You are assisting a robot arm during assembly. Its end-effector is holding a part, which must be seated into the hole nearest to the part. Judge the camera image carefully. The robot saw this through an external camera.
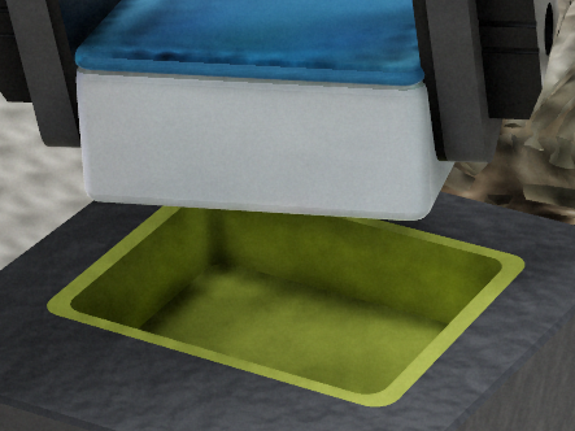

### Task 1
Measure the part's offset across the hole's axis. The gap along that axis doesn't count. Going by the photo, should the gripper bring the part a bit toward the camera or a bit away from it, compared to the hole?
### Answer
A bit toward the camera, 3.4 mm.
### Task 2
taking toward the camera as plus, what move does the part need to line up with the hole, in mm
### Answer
+3.4 mm
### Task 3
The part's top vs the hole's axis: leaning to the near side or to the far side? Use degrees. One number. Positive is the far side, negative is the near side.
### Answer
7
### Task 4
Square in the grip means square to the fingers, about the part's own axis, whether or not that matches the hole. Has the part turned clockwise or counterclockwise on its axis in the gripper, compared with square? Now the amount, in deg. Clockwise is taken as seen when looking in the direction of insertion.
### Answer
Clockwise, 2°
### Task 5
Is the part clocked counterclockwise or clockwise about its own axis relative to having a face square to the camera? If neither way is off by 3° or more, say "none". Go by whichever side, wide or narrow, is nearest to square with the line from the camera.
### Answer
Clockwise
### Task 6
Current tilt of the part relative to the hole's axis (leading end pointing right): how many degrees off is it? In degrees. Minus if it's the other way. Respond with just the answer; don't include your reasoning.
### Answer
-1
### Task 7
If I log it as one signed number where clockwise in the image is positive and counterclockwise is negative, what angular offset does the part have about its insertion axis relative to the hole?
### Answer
-17°
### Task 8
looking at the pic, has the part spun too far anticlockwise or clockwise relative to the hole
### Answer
anticlockwise
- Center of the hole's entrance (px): [287, 285]
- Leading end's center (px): [283, 166]
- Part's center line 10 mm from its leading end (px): [279, 92]
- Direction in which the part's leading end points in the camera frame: [0.04, 0.92, 0.38]
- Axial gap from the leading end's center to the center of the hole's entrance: 15.4 mm
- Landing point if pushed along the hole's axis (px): [291, 271]
